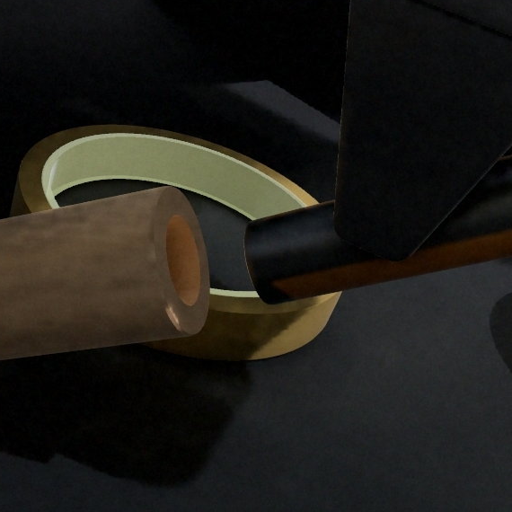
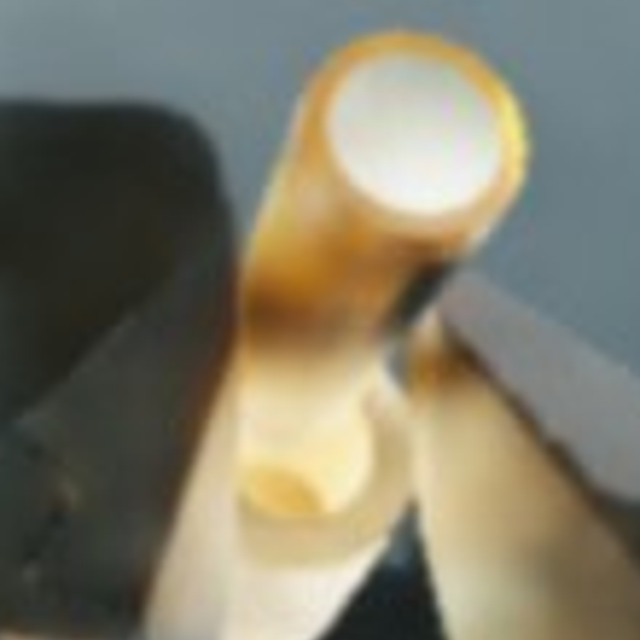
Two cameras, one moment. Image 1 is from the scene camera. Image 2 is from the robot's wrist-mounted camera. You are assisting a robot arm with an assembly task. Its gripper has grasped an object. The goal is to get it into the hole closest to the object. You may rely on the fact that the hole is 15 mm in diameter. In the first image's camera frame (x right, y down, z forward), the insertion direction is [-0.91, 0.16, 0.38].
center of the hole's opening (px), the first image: (184, 260)
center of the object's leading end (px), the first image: (253, 264)
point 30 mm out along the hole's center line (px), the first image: (370, 229)
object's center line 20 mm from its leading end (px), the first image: (375, 236)
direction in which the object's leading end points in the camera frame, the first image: [-0.87, 0.22, 0.43]
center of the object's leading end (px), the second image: (282, 372)
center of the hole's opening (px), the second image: (297, 443)
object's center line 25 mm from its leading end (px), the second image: (334, 277)
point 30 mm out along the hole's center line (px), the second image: (344, 322)
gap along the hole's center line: 10.4 mm
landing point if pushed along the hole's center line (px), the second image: (270, 410)
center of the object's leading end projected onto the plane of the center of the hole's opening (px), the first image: (193, 274)
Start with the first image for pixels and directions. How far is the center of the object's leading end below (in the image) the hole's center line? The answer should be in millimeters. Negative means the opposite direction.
2.5
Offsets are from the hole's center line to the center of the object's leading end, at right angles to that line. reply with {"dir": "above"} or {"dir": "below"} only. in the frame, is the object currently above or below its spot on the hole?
{"dir": "below"}
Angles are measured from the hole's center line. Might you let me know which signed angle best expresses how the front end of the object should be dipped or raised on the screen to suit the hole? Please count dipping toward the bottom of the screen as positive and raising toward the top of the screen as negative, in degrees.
-4°
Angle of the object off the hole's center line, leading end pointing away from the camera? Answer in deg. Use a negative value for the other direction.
4
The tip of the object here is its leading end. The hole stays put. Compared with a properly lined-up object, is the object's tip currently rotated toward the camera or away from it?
The tip is rotated 4° away from the camera.
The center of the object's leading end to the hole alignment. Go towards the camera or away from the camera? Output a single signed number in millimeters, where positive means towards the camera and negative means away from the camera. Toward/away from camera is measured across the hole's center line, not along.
3.4
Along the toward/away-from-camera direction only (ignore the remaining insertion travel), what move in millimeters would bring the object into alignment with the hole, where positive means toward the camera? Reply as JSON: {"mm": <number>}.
{"mm": 3.4}
